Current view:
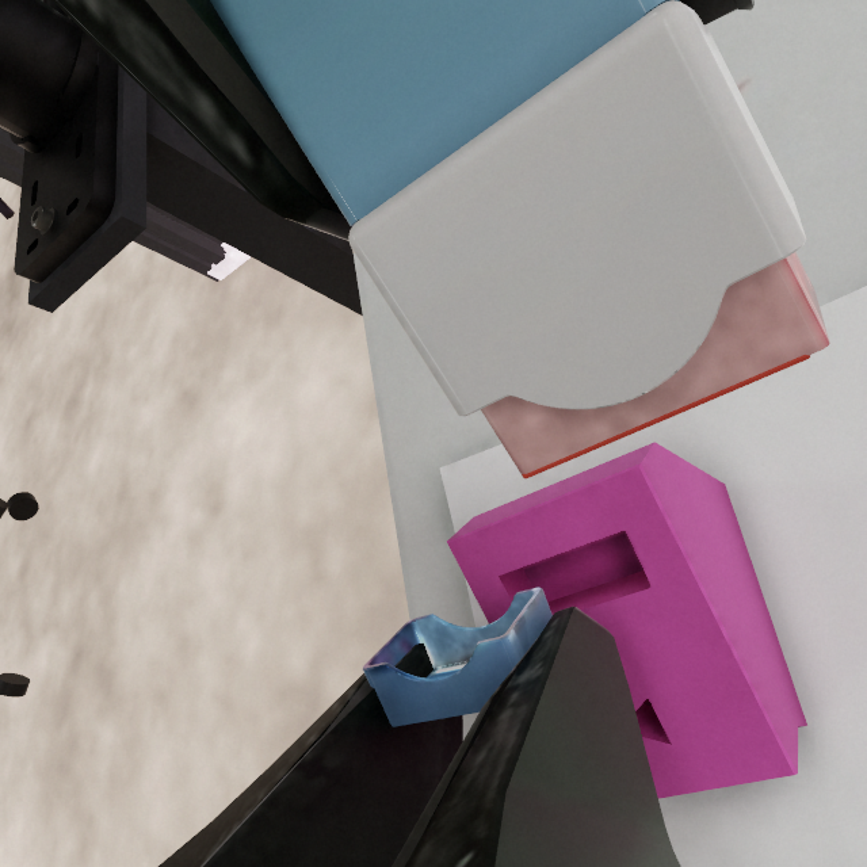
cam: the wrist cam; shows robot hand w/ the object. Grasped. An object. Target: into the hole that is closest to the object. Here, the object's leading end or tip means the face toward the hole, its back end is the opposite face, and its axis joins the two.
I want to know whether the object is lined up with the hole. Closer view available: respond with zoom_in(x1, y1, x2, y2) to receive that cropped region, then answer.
zoom_in(270, 290, 700, 720)
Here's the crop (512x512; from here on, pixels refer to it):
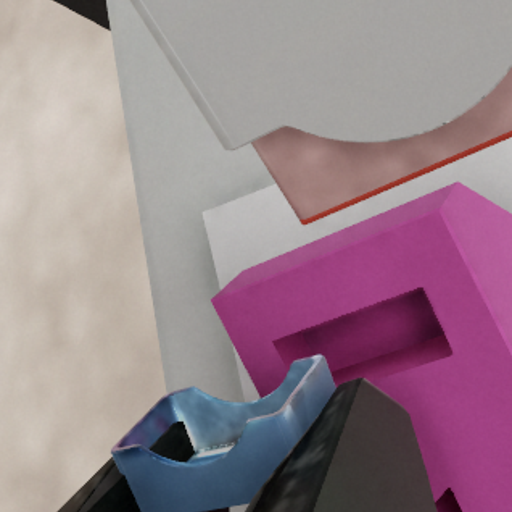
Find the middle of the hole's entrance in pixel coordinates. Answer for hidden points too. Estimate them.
[360, 347]
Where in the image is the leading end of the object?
[257, 407]
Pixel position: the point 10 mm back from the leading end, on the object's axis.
[225, 447]
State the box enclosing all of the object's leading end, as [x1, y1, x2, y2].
[166, 351, 356, 456]
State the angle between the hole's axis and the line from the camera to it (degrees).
29°
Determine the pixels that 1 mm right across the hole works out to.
7.1
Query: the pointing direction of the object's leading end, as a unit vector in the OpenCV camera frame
[0.42, -0.24, 0.88]
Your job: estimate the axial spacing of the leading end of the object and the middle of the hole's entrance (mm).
21.4 mm
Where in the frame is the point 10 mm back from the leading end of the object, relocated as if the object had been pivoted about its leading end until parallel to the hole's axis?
[225, 448]
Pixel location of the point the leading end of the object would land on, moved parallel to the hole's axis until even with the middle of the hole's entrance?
[310, 337]
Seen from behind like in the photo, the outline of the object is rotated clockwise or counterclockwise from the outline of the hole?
clockwise
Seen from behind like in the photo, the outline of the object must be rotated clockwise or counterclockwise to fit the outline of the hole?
counterclockwise
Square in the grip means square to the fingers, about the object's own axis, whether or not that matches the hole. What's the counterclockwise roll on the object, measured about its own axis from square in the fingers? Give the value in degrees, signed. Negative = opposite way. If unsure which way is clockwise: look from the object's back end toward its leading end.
0
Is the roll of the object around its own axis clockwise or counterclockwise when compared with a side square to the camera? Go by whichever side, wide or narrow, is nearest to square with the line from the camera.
Clockwise
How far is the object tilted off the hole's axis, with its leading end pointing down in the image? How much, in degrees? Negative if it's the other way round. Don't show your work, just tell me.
0
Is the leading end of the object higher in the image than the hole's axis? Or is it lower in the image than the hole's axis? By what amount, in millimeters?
0.0 mm
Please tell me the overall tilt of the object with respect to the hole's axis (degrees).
0°
